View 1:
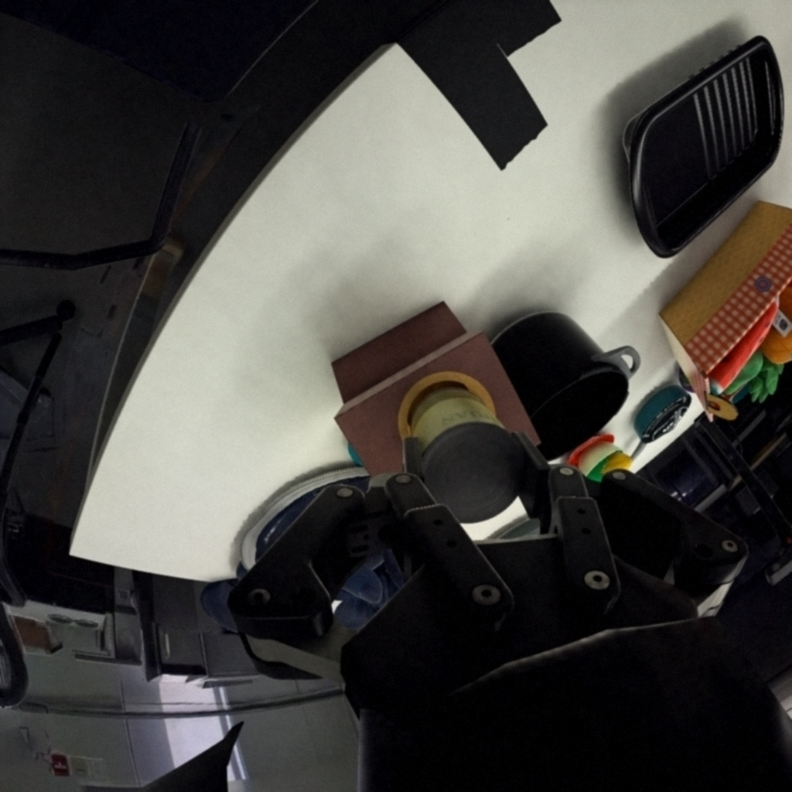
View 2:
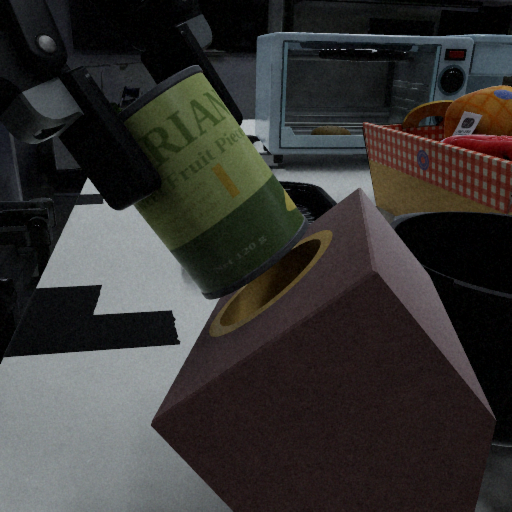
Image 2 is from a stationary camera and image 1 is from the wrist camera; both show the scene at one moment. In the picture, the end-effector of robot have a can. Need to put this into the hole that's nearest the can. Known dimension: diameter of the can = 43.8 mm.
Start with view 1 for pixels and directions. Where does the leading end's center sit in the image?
(451, 427)

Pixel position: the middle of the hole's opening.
(447, 421)

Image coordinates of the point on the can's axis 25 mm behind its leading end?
(458, 444)

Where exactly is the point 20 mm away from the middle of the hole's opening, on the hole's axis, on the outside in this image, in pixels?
(453, 429)

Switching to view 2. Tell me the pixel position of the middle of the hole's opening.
(269, 281)

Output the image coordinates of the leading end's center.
(255, 258)

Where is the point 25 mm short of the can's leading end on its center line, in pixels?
(212, 199)

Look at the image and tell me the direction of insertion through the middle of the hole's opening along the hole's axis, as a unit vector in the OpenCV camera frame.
[0.64, 0.75, 0.16]

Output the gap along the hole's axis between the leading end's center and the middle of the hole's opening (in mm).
9.3

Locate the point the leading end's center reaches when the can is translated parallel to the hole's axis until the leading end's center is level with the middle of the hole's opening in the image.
(273, 278)

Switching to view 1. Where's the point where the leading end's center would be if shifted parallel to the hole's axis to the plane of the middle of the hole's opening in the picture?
(448, 424)

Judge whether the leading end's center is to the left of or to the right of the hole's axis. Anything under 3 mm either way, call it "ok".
ok

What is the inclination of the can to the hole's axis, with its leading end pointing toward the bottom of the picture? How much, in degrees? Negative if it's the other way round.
-5.3

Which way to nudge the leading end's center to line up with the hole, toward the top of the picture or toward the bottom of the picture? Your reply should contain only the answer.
up
